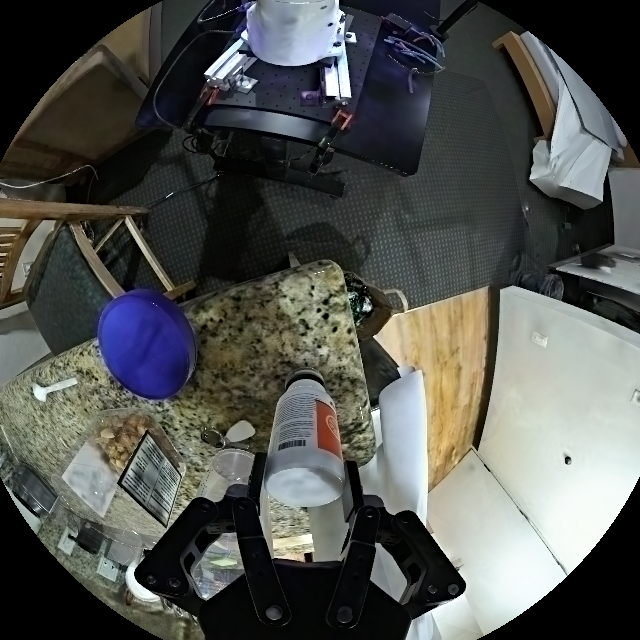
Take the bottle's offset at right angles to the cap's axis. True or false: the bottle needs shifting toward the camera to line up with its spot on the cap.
False
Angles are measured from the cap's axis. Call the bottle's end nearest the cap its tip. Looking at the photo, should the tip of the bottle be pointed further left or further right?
It should be pointed further left.
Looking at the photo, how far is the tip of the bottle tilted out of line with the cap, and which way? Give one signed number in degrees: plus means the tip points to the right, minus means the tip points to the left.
5.7°
